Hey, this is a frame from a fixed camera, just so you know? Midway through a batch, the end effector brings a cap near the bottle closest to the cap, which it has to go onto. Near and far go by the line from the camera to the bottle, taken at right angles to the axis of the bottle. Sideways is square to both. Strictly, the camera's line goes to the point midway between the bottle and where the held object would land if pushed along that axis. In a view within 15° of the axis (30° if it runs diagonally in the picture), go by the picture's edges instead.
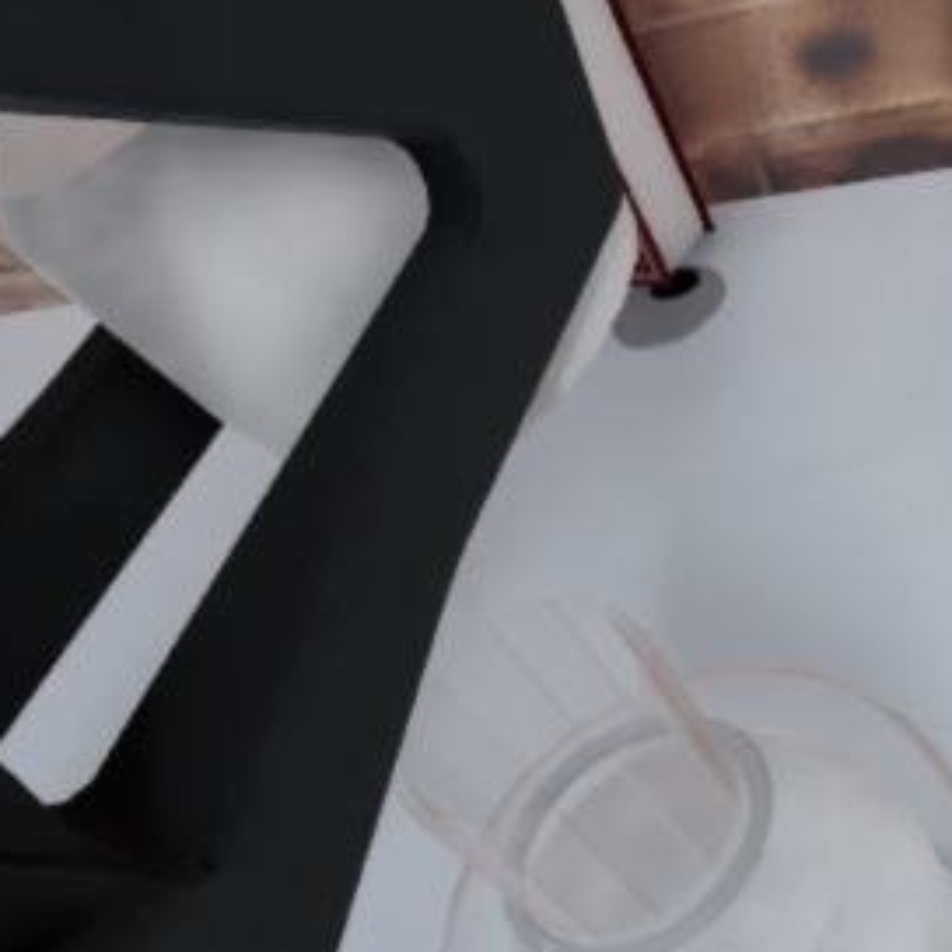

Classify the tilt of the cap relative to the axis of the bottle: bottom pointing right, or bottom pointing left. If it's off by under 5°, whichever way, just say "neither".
right
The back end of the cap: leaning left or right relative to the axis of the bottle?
left
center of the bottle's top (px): (518, 709)
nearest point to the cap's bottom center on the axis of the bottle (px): (308, 482)
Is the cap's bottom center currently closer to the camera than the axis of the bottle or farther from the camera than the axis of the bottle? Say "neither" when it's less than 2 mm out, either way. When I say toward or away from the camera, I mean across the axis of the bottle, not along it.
farther
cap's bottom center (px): (459, 337)
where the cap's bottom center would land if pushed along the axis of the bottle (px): (630, 588)
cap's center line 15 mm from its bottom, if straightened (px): (345, 170)
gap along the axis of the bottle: 33 mm
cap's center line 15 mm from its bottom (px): (322, 190)
